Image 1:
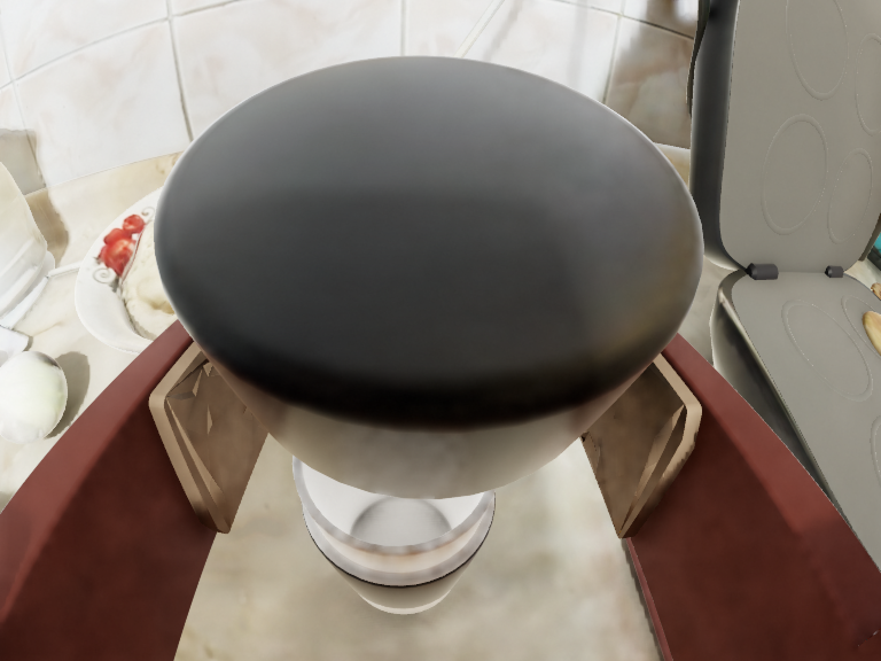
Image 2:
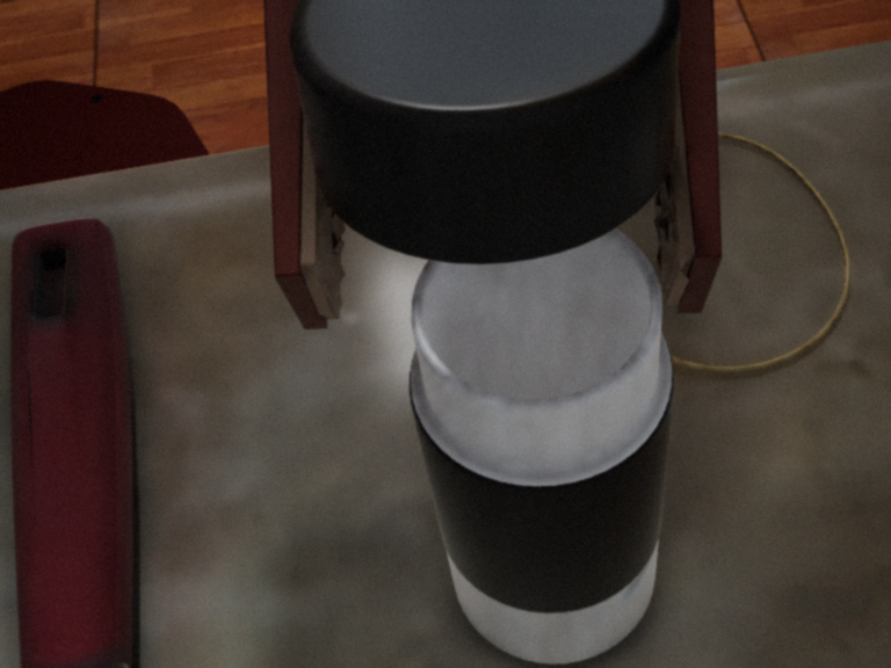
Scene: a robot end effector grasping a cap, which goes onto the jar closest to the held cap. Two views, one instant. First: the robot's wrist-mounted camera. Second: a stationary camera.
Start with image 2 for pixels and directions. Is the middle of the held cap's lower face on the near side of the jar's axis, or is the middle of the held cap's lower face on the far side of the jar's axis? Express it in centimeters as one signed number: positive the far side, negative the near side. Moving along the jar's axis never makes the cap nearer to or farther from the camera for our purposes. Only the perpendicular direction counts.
-0.16
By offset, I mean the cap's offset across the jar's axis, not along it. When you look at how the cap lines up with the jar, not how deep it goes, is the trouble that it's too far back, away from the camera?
No
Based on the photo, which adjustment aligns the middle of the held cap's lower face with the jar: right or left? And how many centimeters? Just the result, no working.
0.50 cm right
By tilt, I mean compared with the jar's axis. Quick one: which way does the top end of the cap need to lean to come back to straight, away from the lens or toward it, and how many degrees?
Toward the lens, 10°
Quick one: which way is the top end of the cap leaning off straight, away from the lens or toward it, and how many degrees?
Away from the lens, 10°
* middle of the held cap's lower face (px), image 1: (425, 296)
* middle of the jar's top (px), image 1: (395, 451)
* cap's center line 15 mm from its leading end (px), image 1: (430, 202)
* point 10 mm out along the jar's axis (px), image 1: (393, 425)
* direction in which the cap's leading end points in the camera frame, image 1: [-0.06, 0.56, 0.83]
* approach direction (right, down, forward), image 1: [-0.05, 0.69, 0.72]
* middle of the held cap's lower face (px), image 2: (492, 147)
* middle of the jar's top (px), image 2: (535, 300)
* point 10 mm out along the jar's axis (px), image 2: (533, 262)
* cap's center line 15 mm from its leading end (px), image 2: (485, 54)
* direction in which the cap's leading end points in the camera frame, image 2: [0.09, 0.71, 0.70]
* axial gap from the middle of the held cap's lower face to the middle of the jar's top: 3.87 cm
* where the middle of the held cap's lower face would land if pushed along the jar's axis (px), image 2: (505, 309)
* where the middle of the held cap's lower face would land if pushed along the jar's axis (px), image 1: (420, 444)
